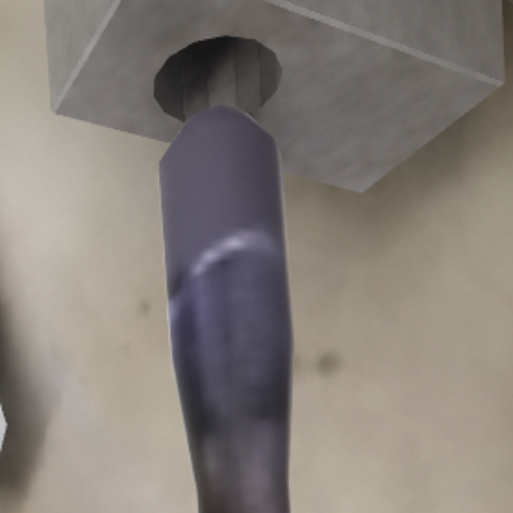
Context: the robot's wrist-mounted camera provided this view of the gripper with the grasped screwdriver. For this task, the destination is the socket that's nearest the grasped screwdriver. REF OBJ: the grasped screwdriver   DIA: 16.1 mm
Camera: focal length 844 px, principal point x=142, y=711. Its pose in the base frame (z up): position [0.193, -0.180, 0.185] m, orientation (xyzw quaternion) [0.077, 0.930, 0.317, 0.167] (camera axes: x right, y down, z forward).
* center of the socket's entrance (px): x=217, y=83
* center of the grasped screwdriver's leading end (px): x=216, y=132
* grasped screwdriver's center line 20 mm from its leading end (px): x=227, y=286
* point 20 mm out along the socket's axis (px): x=225, y=243
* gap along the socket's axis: 6.2 mm
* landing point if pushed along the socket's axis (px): x=213, y=82
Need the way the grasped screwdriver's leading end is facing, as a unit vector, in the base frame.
[0.03, -0.80, -0.60]
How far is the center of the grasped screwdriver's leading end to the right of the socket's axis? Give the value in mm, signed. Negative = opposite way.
-0.4
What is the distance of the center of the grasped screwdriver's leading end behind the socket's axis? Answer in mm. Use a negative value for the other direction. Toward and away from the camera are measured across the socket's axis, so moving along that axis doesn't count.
-0.3
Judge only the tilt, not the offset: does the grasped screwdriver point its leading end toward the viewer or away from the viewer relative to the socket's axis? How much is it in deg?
4° away
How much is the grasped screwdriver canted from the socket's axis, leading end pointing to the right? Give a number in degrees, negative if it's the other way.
-1
